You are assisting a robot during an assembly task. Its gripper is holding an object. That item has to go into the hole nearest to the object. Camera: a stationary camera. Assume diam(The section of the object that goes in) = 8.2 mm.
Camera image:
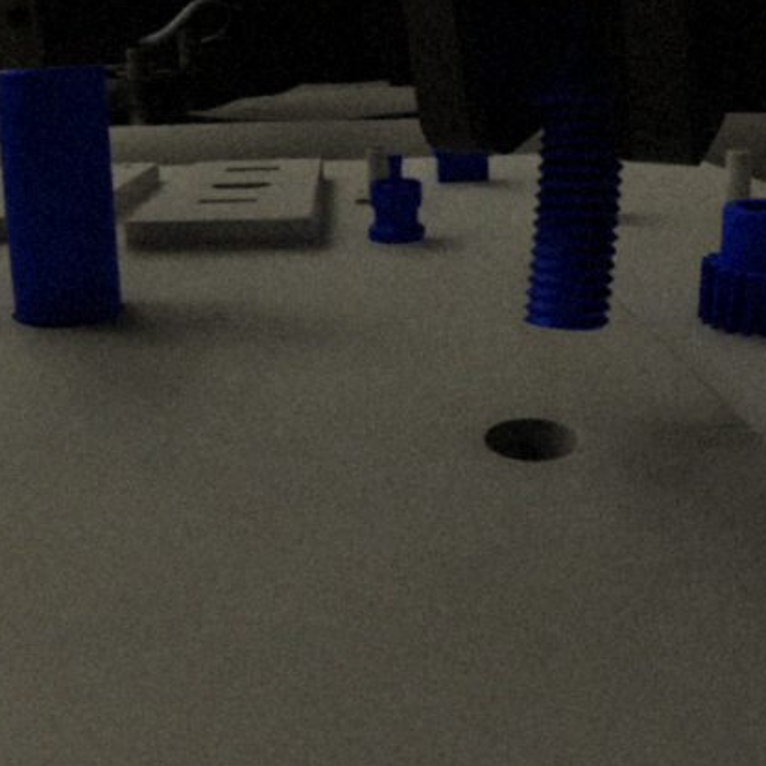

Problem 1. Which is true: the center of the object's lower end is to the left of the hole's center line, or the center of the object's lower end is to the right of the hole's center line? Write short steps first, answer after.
Bottom at (565, 323), hole at (532, 437)
Gap along the axis ≈ 10.8 mm
Pushed straight in, it lands at (559, 427)
Its miss has a component of 25.9 px to the right
Scale that way ≈ 10.29 px/mm
Offset = 25.9 / 10.29 = 2.5 mm
Final answer: Right
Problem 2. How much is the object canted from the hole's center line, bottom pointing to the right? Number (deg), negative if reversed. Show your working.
Bottom at (565, 323)
20 mm back along its center line: (584, 108)
If it were straight, that would be at (569, 107)
The difference has a component of 16.2 px to the right
At about 10.77 px/mm, that's 16.2 / 10.77 = 1.5 mm
Its upper end leans asin(1.5 / 20) = 4° that way, so its bottom points to the left
Final answer: -4
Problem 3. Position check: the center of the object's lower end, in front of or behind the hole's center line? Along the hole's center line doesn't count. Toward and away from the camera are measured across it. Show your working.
Bottom at (565, 323), hole at (532, 437)
Gap along the axis ≈ 10.8 mm
Pushed straight in, it lands at (559, 427)
Its miss has a component of 11.1 px away from the viewer
Scale that way ≈ 4.49 px/mm
Offset = 11.1 / 4.49 = 2.5 mm
Final answer: Behind
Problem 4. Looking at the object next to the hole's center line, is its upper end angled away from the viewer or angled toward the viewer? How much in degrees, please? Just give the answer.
10° away
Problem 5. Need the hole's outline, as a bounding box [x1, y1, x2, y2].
[486, 418, 578, 459]
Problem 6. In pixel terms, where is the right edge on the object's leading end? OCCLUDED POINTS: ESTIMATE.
(608, 326)
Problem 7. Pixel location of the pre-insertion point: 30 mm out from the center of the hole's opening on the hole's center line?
(541, 119)
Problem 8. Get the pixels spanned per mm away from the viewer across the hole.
4.6
